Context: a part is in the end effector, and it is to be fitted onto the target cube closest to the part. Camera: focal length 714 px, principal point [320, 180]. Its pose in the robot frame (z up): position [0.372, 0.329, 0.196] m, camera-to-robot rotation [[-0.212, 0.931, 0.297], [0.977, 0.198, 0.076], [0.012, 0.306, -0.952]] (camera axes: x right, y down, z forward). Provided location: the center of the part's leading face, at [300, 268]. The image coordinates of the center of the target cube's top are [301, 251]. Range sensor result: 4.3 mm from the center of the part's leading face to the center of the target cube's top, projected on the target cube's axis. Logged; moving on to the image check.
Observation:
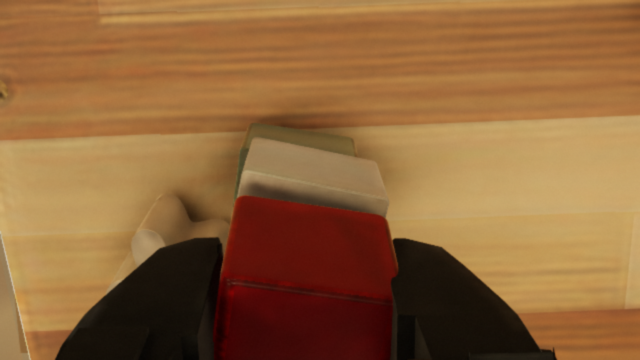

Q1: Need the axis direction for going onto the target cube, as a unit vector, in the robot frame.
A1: [0.00, 0.00, -1.00]
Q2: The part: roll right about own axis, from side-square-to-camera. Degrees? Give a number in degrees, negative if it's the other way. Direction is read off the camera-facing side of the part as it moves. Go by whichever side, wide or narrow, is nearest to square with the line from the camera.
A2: +8
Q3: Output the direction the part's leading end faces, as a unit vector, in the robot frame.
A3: [-0.13, -0.03, -0.99]
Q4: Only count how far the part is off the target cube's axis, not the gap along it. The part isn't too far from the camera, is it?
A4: Yes, it is.
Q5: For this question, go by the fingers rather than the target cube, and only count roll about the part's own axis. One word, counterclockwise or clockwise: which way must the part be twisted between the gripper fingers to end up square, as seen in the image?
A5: counterclockwise
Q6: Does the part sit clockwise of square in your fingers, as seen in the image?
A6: Yes
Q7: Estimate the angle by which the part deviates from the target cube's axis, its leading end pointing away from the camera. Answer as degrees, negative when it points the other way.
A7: -8
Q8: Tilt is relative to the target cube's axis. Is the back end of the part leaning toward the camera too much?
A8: No
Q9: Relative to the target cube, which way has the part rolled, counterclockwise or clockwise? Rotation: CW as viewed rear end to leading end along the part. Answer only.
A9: counterclockwise
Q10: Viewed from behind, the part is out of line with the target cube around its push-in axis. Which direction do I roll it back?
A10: Clockwise
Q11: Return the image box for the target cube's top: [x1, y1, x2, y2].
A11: [215, 168, 392, 328]
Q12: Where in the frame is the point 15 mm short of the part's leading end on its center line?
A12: [299, 314]
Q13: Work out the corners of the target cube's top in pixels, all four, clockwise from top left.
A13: [240, 168], [392, 199], [358, 328], [215, 301]
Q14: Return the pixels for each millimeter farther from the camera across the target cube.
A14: 4.5
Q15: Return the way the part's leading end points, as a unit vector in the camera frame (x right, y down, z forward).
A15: [-0.01, -0.43, 0.90]
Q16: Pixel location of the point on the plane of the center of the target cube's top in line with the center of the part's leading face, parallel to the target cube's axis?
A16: [301, 259]
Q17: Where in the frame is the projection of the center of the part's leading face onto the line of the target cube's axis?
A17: [301, 260]
